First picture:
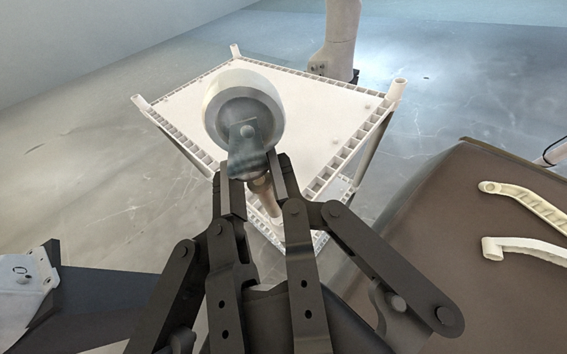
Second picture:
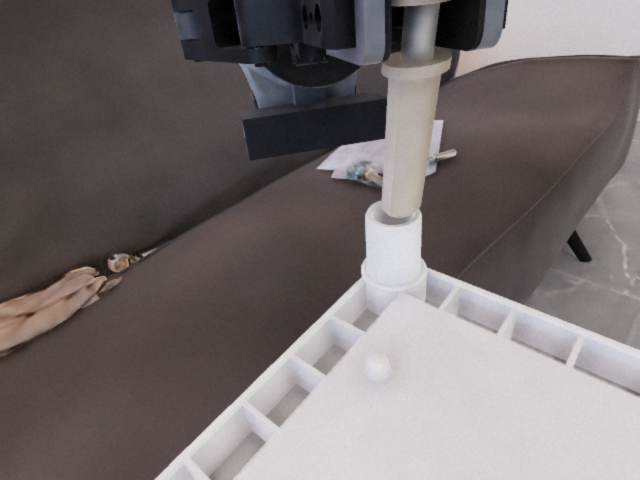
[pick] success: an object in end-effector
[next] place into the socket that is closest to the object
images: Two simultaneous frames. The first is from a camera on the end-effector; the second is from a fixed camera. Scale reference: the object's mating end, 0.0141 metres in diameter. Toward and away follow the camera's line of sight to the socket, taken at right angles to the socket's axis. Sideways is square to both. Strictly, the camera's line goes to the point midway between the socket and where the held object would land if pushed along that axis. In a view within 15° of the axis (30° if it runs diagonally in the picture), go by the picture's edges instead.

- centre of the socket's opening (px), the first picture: (278, 217)
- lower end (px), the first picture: (276, 212)
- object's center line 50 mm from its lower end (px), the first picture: (262, 181)
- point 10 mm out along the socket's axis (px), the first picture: (276, 213)
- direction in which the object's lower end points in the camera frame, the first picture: [0.17, 0.62, 0.77]
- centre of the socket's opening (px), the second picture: (393, 212)
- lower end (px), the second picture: (400, 209)
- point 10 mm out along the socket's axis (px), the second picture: (392, 188)
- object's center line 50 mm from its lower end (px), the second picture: (409, 61)
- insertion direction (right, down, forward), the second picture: [0.11, 0.80, 0.60]
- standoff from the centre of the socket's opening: 3.0 mm
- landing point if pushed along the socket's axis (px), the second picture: (400, 216)
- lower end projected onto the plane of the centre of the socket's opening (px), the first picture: (276, 213)

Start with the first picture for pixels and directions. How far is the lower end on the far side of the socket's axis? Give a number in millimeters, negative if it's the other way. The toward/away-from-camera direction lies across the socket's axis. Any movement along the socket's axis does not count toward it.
3.8

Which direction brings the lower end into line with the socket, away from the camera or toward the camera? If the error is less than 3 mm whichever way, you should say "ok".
toward

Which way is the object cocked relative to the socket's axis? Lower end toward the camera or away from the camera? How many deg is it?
toward, 5°

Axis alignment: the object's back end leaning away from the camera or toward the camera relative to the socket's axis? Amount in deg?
away, 5°
